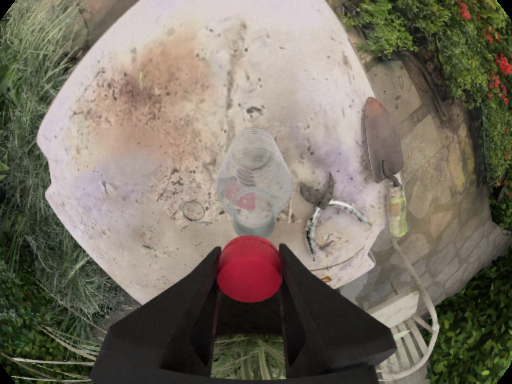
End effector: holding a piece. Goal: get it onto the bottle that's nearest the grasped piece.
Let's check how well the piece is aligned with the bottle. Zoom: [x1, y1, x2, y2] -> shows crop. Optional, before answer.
[160, 190, 300, 330]
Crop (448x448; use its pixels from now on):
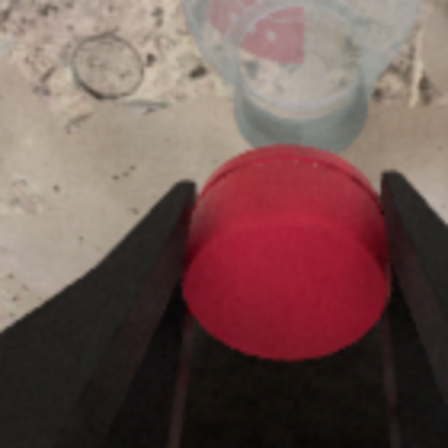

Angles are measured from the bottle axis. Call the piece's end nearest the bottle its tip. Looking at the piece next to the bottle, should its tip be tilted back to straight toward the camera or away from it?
Its tip should be tilted back toward the camera.

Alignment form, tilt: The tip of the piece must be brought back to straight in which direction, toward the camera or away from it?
The tip must be brought back 5.1° toward the camera.

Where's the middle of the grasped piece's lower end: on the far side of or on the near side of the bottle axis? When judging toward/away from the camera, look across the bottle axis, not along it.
Far side
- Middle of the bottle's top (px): [300, 110]
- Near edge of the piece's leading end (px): [288, 143]
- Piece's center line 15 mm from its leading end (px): [285, 284]
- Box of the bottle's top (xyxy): [233, 52, 367, 163]
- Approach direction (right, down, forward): [-0.01, -0.43, 0.90]
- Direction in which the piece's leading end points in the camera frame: [0.00, -0.35, 0.94]
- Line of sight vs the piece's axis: 38.6°
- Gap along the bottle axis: 20 mm
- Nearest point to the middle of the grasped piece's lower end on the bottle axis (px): [300, 182]
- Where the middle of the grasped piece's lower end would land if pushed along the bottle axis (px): [289, 150]
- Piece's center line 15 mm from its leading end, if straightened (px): [287, 290]
